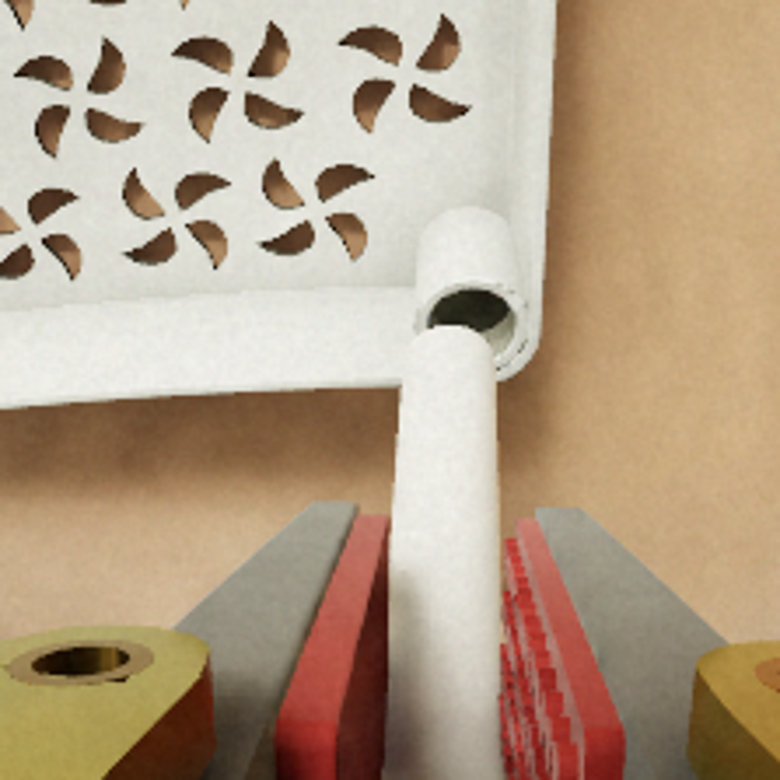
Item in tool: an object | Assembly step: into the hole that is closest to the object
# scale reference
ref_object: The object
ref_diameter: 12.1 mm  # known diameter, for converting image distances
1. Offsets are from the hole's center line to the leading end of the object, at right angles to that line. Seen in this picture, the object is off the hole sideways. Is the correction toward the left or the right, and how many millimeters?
Toward the right, 3 mm
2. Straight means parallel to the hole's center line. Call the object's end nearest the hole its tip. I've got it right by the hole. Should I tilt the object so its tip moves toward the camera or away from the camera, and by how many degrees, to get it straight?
Tip away from the camera, 3°
